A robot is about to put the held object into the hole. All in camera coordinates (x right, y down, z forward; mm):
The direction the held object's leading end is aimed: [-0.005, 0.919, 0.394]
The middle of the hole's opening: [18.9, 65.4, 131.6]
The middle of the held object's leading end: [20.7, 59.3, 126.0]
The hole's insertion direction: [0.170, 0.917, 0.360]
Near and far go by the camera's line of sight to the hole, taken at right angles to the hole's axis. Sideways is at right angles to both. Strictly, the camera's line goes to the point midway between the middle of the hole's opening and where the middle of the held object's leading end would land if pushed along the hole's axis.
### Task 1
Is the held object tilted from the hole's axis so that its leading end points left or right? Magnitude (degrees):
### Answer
left, 10.1 degrees

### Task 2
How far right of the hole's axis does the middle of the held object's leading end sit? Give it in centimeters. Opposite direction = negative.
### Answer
0.31

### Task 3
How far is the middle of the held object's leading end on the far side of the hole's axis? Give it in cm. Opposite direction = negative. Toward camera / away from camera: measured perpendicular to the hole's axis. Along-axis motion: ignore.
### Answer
-0.29

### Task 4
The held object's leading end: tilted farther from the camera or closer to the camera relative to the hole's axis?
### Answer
farther
